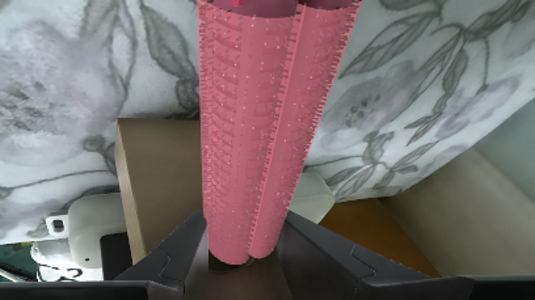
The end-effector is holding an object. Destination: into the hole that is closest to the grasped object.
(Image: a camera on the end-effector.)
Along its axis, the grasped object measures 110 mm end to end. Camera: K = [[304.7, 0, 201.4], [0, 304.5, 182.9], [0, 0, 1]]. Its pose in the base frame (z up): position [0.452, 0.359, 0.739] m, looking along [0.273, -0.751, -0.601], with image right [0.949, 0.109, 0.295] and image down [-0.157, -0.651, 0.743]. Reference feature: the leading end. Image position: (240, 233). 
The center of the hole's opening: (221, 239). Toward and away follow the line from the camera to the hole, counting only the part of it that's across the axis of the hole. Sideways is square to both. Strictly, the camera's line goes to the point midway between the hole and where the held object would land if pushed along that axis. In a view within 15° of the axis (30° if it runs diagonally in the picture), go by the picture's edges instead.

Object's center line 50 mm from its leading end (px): (255, 134)
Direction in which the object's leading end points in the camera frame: [0.02, 0.63, 0.78]
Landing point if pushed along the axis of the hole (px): (234, 242)

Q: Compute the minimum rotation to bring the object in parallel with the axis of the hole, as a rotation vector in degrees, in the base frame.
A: [0, 0, -17]

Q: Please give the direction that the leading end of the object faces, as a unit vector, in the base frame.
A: [0.13, -0.99, 0.01]

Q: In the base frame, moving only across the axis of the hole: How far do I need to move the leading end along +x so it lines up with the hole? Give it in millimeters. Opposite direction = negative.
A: -4.8

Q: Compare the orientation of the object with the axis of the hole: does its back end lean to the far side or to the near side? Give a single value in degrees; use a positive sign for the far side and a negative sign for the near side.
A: -12

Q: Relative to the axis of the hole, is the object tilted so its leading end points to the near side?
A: No

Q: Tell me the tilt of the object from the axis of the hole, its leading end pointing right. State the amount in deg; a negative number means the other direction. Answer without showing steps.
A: 12

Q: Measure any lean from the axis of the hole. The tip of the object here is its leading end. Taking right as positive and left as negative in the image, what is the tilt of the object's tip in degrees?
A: 12°
